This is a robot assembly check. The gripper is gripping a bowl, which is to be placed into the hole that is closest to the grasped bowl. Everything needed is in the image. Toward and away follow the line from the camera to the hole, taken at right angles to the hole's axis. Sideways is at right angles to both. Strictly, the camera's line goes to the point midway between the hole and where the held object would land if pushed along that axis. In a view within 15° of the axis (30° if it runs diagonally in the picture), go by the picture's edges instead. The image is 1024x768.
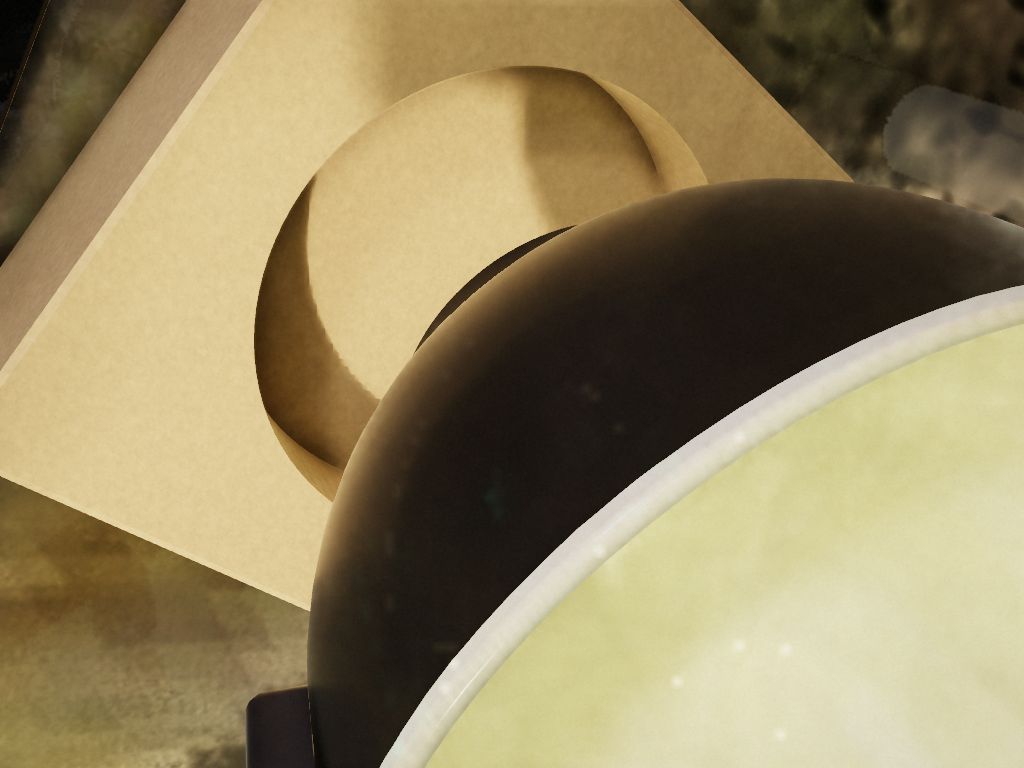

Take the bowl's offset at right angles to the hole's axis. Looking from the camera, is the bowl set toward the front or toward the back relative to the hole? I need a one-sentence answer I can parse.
It is set toward the front.
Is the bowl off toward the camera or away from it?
toward
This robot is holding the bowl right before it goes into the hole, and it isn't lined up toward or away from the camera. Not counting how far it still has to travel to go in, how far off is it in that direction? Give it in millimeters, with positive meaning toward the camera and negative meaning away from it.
+12 mm
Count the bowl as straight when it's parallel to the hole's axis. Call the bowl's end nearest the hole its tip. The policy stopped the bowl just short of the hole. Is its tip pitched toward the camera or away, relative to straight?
Its tip is pitched toward the camera.
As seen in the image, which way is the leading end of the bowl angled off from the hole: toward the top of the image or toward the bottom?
top
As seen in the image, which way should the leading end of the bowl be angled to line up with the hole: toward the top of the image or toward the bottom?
bottom
